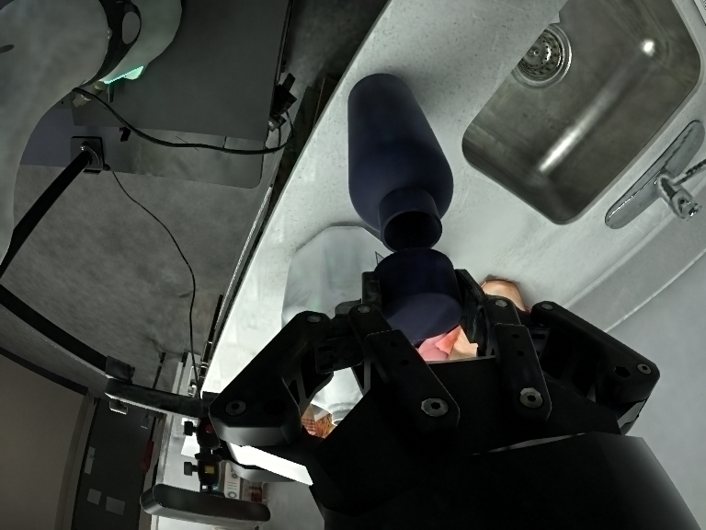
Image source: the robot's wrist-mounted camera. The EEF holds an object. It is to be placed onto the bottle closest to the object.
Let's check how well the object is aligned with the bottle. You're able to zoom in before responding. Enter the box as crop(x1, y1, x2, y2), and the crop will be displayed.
crop(280, 150, 490, 360)
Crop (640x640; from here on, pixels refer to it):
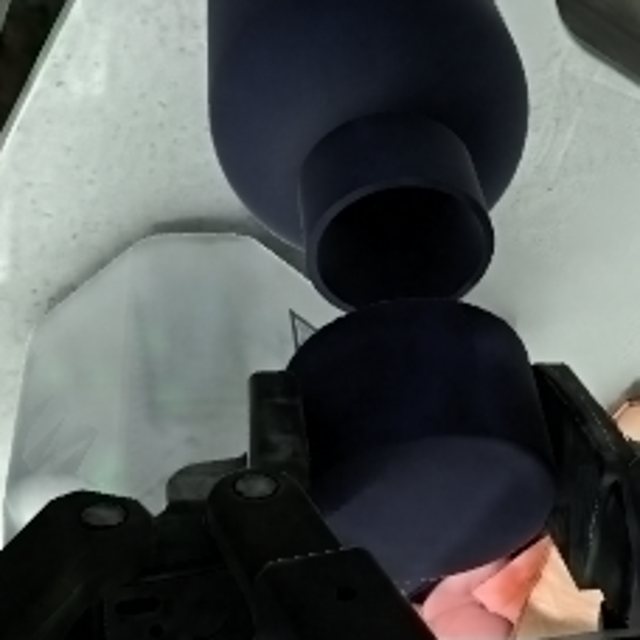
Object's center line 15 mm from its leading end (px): [416, 453]
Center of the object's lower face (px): [405, 381]
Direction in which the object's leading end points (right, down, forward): [-0.01, -0.75, 0.66]
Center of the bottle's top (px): [400, 253]
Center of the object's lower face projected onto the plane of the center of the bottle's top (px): [382, 257]
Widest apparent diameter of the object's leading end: 249 px
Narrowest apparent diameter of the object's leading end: 157 px
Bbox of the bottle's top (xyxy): [306, 177, 493, 321]
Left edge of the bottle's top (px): [306, 272]

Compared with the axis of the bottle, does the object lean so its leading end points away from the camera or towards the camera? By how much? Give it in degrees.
1 deg towards
